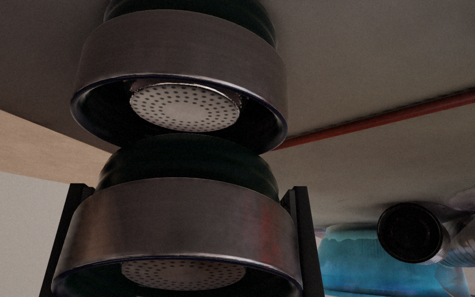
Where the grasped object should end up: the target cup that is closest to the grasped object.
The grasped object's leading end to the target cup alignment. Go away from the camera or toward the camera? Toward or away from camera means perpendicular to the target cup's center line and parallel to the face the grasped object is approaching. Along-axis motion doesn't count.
toward

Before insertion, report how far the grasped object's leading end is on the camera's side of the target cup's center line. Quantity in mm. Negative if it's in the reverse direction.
-13.3

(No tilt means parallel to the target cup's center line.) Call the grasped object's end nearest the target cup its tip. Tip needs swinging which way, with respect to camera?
Toward the camera.

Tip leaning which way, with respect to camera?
Away from the camera.

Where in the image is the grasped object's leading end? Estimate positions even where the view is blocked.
(191, 187)

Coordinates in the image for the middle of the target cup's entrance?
(183, 131)

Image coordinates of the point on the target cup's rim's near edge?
(185, 81)

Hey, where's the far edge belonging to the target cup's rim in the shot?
(182, 159)

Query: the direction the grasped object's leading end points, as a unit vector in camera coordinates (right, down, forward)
[-0.02, -0.79, 0.61]

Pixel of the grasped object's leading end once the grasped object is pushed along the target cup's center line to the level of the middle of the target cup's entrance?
(195, 145)
